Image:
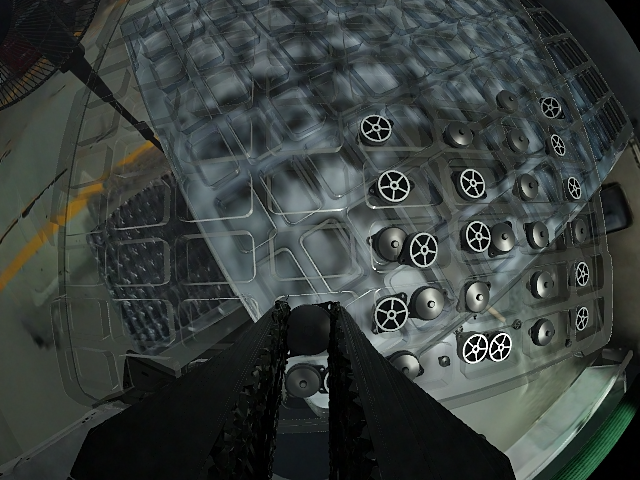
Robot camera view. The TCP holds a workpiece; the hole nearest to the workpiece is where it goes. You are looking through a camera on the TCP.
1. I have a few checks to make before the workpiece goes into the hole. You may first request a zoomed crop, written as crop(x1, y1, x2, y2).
crop(220, 250, 410, 440)
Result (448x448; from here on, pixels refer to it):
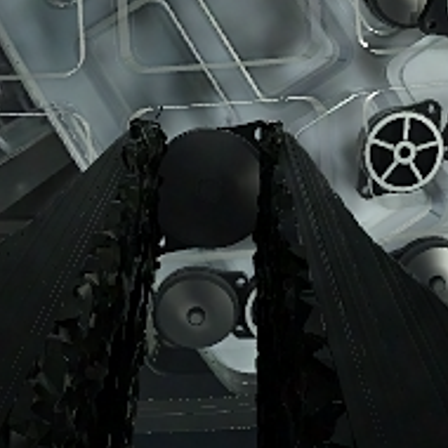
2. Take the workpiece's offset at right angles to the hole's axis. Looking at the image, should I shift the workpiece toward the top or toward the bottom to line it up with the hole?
Shift it toward the bottom of the image.
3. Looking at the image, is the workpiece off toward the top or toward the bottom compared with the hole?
It's off toward the top of the image.
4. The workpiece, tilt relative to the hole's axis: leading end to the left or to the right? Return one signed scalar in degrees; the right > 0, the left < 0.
0
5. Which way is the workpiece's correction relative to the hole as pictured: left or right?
Right
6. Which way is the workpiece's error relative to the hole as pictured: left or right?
Left
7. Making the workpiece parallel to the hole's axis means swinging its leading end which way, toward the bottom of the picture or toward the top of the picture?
up
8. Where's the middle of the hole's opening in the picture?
(230, 166)
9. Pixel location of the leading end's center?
(209, 187)
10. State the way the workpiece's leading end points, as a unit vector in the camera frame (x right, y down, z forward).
[-0.04, 0.26, 0.97]
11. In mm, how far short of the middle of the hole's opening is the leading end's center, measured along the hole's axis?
Unclear from nearly end-on: probably 26 to 40 mm. A look from the side would help.
